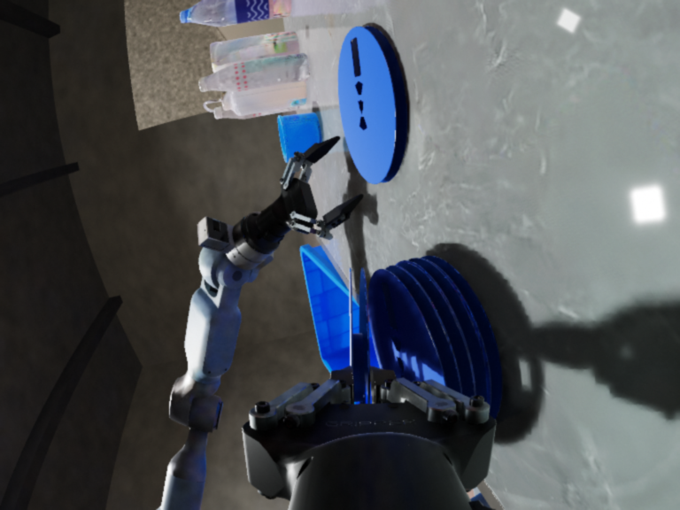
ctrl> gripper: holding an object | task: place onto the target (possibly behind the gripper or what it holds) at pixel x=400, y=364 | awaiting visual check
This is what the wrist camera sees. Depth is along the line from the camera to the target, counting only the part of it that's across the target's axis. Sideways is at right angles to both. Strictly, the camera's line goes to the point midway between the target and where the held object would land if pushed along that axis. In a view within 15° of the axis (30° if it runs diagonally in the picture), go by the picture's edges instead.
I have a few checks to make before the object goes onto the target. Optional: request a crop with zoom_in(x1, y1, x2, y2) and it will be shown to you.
zoom_in(210, 170, 550, 510)
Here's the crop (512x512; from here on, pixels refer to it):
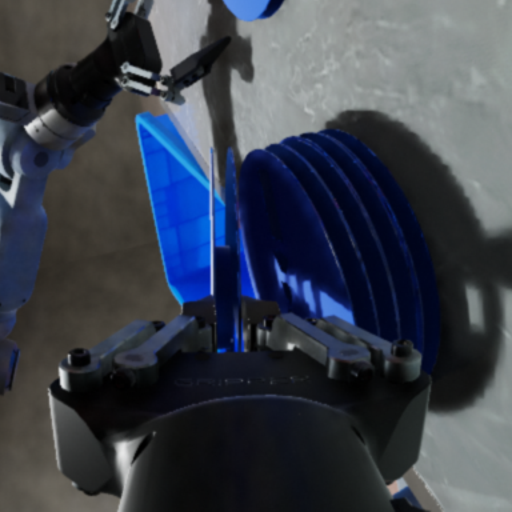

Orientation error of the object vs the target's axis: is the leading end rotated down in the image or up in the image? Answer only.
down

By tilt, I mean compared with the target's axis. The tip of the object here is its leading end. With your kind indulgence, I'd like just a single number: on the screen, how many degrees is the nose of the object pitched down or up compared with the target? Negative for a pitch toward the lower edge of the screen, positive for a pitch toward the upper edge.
-16°

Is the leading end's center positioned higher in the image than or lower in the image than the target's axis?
higher

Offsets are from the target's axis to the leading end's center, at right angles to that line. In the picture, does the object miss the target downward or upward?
It misses upward in the picture.

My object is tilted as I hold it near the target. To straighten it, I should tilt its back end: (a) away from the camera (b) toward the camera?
b
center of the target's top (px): (287, 292)
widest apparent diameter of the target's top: 292 px
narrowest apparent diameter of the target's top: 89 px
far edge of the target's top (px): (256, 300)
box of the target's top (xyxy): [237, 149, 360, 428]
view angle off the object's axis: 87 degrees
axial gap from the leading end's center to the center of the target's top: 34 mm
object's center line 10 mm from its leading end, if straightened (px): (215, 302)
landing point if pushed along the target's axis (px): (284, 281)
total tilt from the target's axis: 17 degrees
